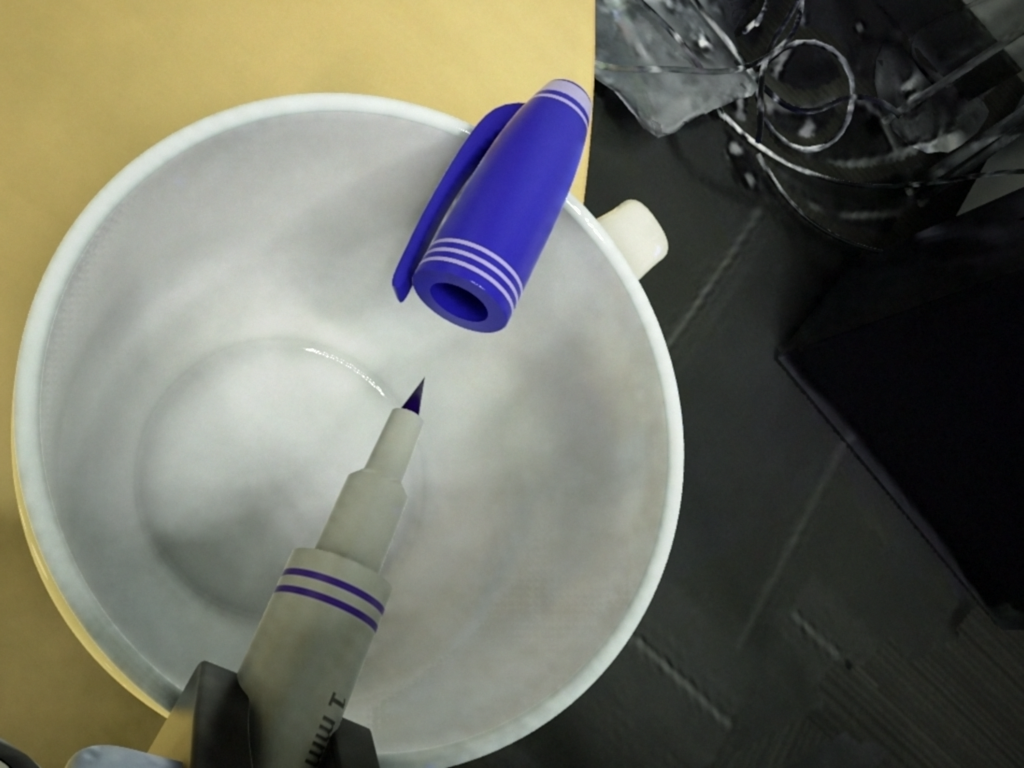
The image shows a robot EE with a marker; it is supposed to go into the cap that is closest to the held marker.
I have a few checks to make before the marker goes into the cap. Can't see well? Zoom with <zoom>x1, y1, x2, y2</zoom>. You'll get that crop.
<zoom>250, 220, 600, 570</zoom>
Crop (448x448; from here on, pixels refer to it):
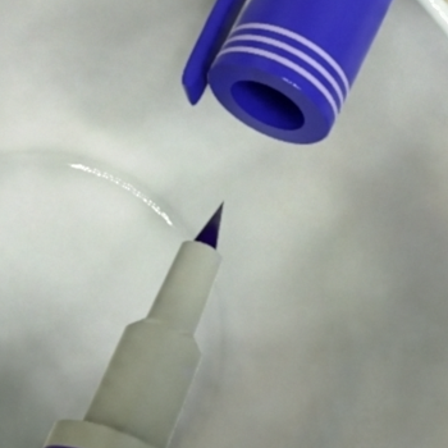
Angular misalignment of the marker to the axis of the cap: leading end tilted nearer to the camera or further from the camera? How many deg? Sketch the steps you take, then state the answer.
Leading end at (224, 200)
30 mm back along its center line: (134, 411)
If it were straight, that would be at (114, 408)
The difference has a component of 4.5 px nearer to the camera
At about 1.67 px/mm, that's 4.5 / 1.67 = 2.7 mm
Its tail end leans asin(2.7 / 30) = 5° that way, so its leading end points further from the camera
Answer: Further, 5°
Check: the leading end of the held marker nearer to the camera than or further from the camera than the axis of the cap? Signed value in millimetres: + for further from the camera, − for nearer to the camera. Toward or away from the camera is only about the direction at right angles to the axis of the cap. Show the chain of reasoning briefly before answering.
Leading end at (224, 200), cap at (267, 105)
Gap along the axis ≈ 15.6 mm
Pushed straight in, it lands at (274, 103)
Its miss has a component of 5.3 px nearer to the camera
Scale that way ≈ 3.31 px/mm
Offset = 5.3 / 3.31 = 1.6 mm
Answer: -1.6
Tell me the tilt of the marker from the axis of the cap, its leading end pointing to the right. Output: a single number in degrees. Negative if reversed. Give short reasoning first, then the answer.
Leading end at (224, 200)
30 mm back along its center line: (134, 411)
If it were straight, that would be at (114, 408)
The difference has a component of 19.6 px to the right
At about 8.49 px/mm, that's 19.6 / 8.49 = 2.3 mm
Its tail end leans asin(2.3 / 30) = 4° that way, so its leading end points to the left
Answer: -4
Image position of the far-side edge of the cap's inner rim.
(259, 121)
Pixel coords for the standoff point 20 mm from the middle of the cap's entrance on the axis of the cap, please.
(201, 229)
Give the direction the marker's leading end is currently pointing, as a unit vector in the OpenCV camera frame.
[0.31, -0.83, 0.47]
